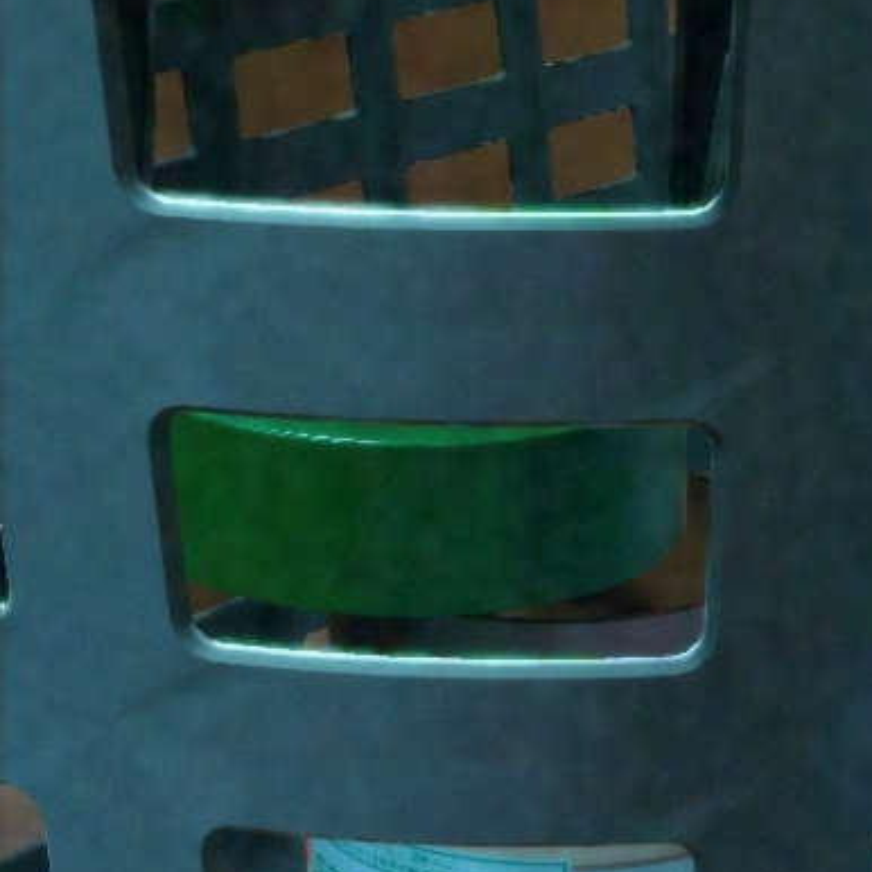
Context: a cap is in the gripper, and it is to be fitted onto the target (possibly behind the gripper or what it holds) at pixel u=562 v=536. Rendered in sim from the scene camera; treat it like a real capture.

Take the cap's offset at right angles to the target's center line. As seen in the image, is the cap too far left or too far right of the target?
Too far left

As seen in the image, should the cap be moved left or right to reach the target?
Right

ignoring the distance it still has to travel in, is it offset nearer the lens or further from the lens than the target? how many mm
nearer the lens, 6 mm

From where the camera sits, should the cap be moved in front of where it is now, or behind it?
behind

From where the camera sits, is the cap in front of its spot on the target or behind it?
in front

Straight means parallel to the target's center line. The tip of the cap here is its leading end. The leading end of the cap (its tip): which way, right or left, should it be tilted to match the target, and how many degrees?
Right, 2°

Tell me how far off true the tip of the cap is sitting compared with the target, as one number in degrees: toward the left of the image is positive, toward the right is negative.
2°

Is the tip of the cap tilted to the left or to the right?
The tip is tilted to the left.
